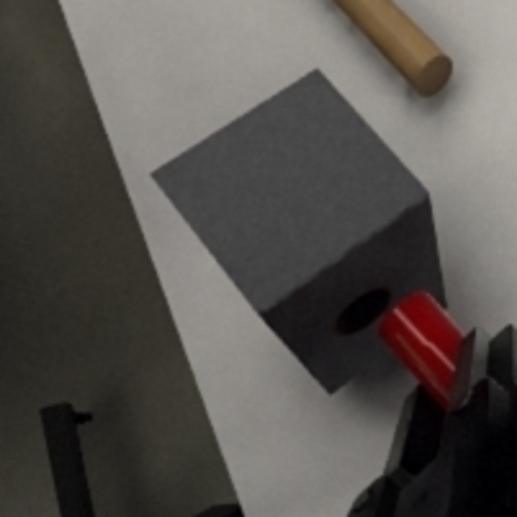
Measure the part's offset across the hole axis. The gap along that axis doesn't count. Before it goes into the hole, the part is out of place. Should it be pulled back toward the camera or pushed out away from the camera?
Pushed out

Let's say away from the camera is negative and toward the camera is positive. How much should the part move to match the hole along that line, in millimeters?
-2.6 mm

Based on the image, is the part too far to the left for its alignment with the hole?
No

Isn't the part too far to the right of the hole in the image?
Yes

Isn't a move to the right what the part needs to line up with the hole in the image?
No
